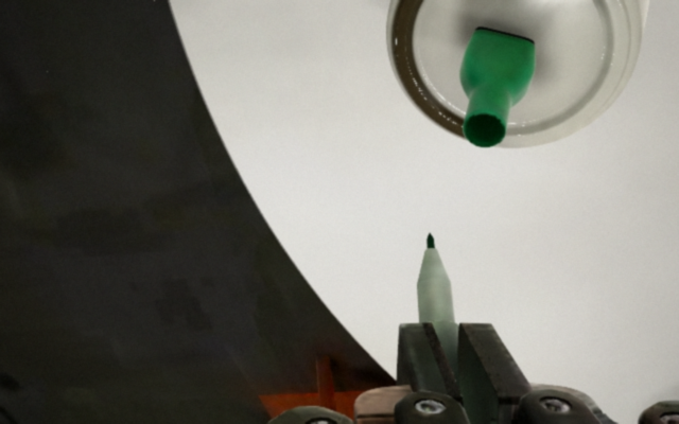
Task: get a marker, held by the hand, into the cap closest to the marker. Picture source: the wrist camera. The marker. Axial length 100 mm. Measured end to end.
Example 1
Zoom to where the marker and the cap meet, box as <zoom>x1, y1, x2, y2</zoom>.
<zoom>320, 90, 590, 360</zoom>
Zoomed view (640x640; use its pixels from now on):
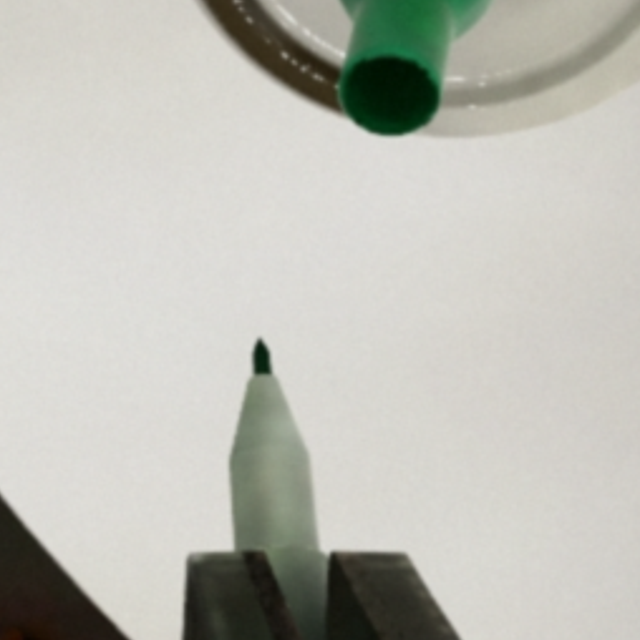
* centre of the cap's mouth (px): (388, 95)
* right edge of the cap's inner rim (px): (433, 104)
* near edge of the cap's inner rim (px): (398, 57)
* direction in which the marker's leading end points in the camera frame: [-0.02, -0.89, 0.45]
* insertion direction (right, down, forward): [0.26, -0.61, 0.75]
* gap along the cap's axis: 18.1 mm
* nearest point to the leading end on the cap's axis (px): (368, 194)
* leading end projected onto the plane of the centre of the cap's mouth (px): (286, 234)
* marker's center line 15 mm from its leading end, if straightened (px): (234, 431)
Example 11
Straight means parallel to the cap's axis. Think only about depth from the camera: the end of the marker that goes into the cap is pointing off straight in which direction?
Toward the camera
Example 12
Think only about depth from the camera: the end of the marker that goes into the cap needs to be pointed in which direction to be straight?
Away from the camera
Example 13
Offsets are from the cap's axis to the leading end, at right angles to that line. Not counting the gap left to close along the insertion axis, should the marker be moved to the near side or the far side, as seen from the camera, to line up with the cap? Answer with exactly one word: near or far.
near
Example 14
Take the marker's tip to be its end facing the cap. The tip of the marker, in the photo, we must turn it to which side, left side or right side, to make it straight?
right
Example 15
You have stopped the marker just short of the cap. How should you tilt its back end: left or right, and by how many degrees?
Left, 17°
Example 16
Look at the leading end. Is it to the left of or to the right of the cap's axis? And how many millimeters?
7.3 mm left
